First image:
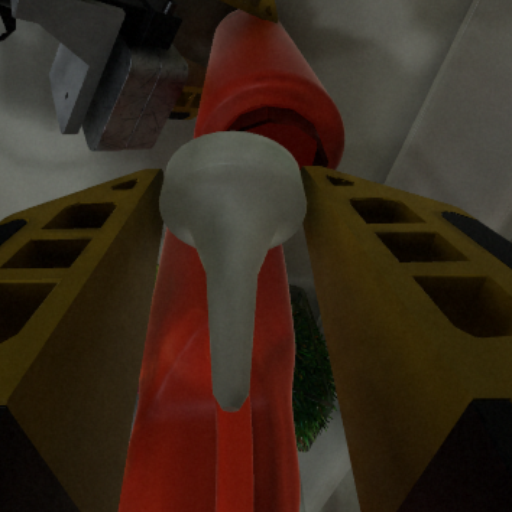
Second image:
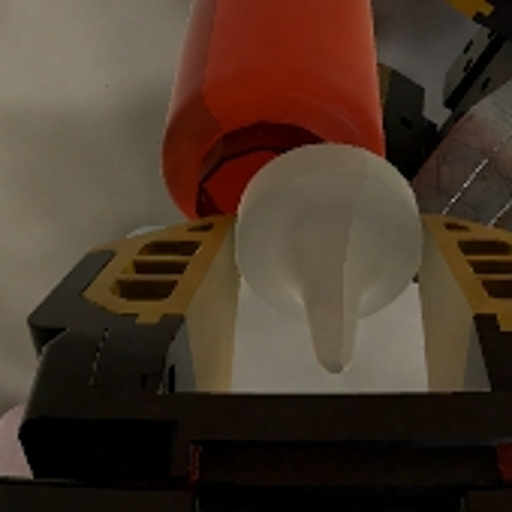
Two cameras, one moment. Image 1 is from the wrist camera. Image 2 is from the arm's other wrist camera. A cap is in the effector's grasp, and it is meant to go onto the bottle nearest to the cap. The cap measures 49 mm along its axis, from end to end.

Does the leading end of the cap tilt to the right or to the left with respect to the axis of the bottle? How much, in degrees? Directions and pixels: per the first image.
2 deg right
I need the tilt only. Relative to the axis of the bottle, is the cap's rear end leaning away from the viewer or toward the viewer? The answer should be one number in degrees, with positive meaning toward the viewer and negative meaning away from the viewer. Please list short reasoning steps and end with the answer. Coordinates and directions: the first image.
If it were straight, the cap would be seen about 39° from end-on
It's seen about 50° from end-on
Its rear end leans 50 - 39 = 11° away from the viewer, so its leading end points toward the viewer
Answer: -11
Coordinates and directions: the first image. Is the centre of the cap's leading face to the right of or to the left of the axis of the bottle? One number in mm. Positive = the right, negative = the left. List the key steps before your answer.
Leading end at (232, 178), bottle at (273, 167)
Gap along the axis ≈ 5.3 mm
Pushed straight on, it lands at (232, 167)
Its miss has a component of 40.4 px to the left
Scale that way ≈ 3.15 px/mm
Offset = 40.4 / 3.15 = 12.8 mm
Answer: -12.8
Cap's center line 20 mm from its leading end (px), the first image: (232, 242)
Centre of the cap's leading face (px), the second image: (327, 221)
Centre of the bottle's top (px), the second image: (270, 206)
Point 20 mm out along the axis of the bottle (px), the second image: (267, 269)
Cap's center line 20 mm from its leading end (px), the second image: (330, 273)
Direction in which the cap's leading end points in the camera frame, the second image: [-0.06, -0.55, 0.84]
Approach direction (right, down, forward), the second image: [-0.04, -0.69, 0.72]
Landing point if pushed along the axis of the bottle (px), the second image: (327, 205)
